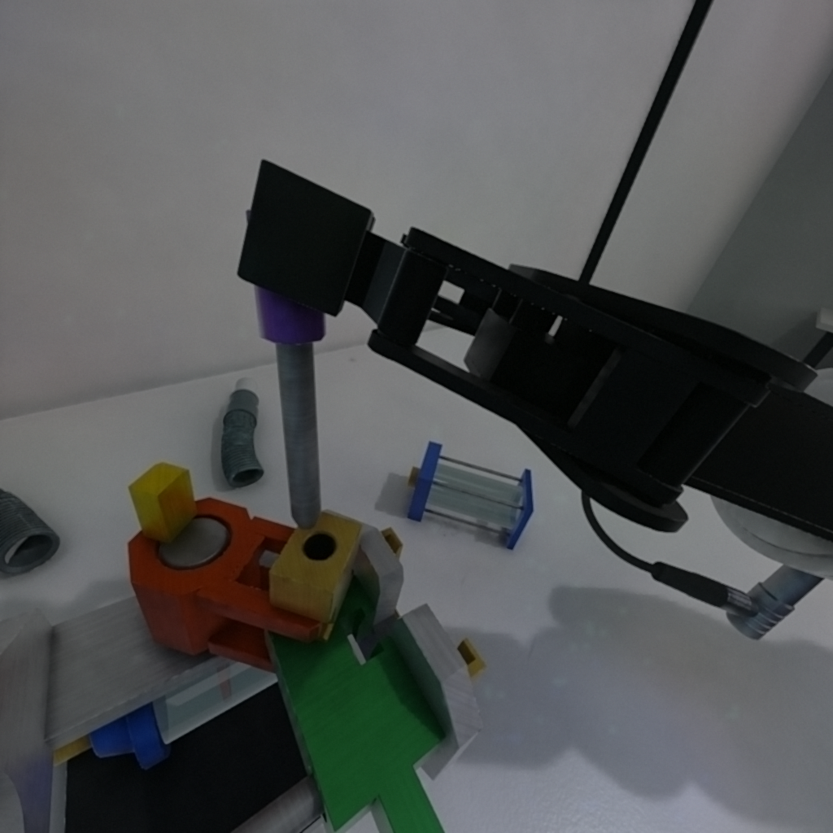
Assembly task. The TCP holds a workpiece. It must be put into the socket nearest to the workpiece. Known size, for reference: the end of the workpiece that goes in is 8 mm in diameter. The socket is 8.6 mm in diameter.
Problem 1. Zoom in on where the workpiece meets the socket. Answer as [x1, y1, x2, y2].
[200, 400, 390, 590]
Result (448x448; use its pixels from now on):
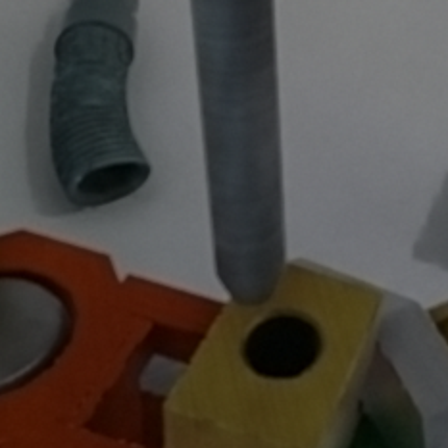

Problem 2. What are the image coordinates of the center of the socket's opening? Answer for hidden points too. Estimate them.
(284, 343)

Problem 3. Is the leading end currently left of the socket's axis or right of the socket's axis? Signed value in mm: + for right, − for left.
-4

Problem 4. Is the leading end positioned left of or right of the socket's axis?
Left

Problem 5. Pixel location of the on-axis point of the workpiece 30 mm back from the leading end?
(237, 64)

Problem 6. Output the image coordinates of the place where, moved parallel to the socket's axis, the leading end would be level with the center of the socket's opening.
(251, 333)

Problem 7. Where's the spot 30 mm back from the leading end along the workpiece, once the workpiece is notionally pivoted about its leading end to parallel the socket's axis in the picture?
(260, 93)

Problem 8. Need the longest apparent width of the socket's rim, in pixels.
75 px

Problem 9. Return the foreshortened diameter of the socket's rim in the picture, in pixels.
62 px

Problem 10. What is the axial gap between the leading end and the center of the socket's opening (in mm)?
8 mm

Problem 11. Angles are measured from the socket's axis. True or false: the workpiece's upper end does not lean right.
true

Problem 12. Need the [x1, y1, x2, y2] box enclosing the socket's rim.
[246, 313, 321, 376]

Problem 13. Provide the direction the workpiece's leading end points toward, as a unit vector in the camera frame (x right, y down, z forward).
[-0.07, 0.91, 0.42]

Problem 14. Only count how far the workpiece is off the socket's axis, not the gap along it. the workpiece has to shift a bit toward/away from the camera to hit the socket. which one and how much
toward, 2 mm

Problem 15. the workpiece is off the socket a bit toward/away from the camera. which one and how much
away, 2 mm

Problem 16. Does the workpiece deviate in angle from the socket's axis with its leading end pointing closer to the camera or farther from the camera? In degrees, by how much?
Closer, 10 degrees

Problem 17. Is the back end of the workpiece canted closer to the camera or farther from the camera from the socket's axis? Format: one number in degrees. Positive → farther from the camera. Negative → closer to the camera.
10

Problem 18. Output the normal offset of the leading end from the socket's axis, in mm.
4 mm
